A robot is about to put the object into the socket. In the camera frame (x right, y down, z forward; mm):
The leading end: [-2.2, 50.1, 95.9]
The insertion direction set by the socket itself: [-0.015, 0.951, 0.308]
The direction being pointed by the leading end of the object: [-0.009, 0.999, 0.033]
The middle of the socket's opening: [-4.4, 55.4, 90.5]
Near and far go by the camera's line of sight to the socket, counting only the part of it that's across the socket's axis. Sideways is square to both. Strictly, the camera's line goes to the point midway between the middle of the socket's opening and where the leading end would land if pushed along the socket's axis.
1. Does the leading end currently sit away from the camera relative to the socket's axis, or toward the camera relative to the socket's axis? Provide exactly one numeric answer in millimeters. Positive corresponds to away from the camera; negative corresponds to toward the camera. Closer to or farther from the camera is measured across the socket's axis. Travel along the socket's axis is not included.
6.8
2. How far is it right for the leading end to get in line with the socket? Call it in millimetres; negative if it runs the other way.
-2.3
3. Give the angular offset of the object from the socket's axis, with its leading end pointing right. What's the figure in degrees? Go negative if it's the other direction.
-0.2
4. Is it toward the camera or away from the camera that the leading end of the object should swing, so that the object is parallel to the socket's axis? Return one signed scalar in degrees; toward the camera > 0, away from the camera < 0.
-16.1
